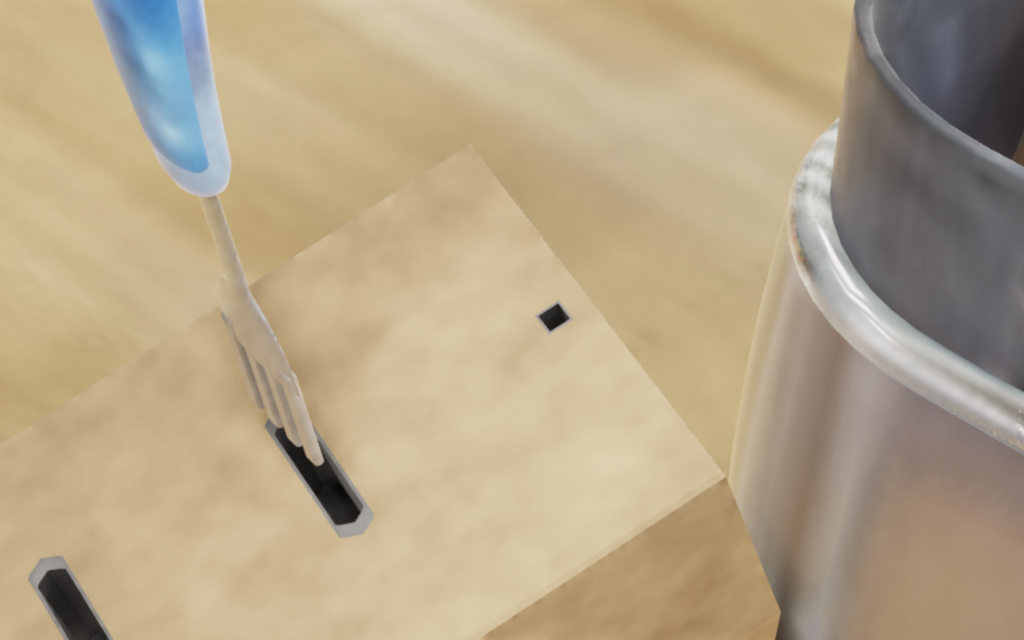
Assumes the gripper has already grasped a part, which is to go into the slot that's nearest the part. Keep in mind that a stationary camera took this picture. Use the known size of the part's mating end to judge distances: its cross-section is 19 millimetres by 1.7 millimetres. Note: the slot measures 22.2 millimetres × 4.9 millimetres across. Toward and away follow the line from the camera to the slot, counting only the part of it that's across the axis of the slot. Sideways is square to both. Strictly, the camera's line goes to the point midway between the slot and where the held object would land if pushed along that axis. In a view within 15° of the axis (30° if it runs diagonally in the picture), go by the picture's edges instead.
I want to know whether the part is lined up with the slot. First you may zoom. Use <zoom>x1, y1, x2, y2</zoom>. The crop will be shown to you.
<zoom>0, 40, 600, 640</zoom>
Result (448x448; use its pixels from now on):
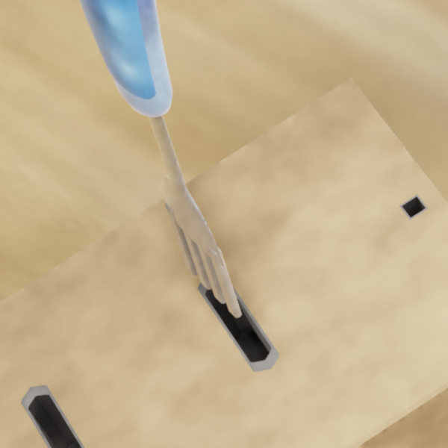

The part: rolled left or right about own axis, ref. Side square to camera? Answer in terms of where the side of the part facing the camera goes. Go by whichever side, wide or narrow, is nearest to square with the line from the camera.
right

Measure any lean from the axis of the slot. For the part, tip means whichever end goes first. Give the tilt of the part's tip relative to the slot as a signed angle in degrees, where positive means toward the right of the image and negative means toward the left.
-7°

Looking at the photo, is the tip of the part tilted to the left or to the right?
To the left.

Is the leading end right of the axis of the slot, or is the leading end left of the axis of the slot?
left

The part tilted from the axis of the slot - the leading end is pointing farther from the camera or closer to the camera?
closer

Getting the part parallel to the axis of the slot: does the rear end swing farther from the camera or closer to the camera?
closer

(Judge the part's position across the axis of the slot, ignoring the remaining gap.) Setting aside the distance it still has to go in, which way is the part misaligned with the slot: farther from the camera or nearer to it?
Farther

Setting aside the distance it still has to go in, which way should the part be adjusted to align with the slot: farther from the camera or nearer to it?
Nearer

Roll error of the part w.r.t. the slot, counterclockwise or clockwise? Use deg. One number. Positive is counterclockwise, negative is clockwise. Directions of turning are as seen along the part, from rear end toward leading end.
8

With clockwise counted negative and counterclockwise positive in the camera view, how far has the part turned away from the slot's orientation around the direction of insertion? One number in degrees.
+8°

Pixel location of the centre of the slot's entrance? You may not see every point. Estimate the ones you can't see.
(237, 320)

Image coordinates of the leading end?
(214, 292)

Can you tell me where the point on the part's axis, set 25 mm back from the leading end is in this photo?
(186, 209)

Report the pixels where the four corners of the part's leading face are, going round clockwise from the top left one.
(186, 269), (193, 264), (243, 315), (236, 320)

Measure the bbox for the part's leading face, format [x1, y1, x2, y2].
[186, 264, 243, 320]

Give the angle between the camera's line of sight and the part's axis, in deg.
40

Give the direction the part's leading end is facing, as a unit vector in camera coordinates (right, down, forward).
[0.17, 0.64, 0.75]

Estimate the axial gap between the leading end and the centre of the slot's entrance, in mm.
8.7

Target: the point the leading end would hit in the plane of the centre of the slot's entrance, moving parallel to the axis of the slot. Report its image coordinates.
(227, 314)
